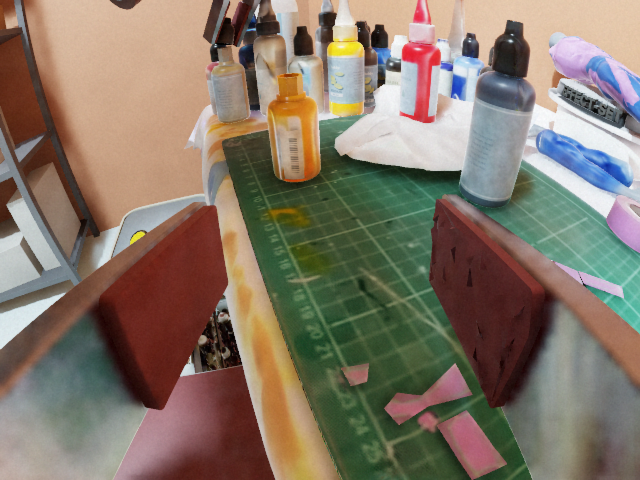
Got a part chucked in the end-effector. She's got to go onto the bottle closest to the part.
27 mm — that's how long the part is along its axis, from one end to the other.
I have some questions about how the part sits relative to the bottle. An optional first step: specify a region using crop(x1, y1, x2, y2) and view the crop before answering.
crop(180, 0, 280, 100)
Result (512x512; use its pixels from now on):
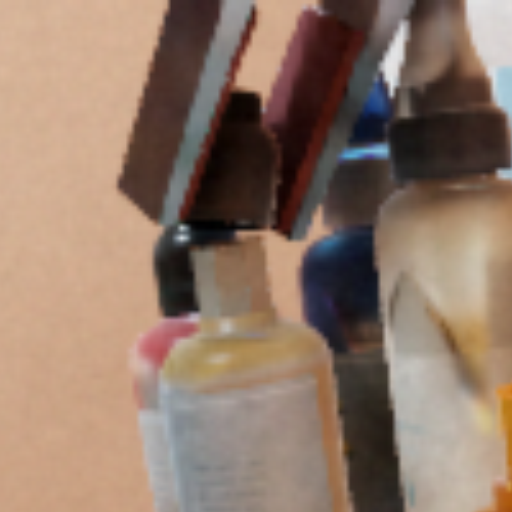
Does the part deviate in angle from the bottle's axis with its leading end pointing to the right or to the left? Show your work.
Leading end at (220,225)
20 mm back along its center line: (233,127)
If it were straight, that would be at (208,127)
The difference has a component of 25.5 px to the right
At about 5.34 px/mm, that's 25.5 / 5.34 = 4.8 mm
Its tail end leans asin(4.8 / 20) = 14° that way, so its leading end points to the left
Answer: Left
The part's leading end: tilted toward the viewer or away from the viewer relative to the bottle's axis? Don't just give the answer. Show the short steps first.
If it were straight, the part would be seen about 86° from end-on
It's seen about 97° from end-on
Its tail end leans 97 - 86 = 11° away from the viewer, so its leading end points toward the viewer
Answer: Toward
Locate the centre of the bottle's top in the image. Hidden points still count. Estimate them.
(227,242)
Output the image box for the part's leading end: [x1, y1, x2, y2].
[170, 219, 271, 232]
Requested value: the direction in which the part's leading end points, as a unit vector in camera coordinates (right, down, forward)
[-0.14, 0.89, 0.42]
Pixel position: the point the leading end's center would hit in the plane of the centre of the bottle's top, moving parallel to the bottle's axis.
(223,243)
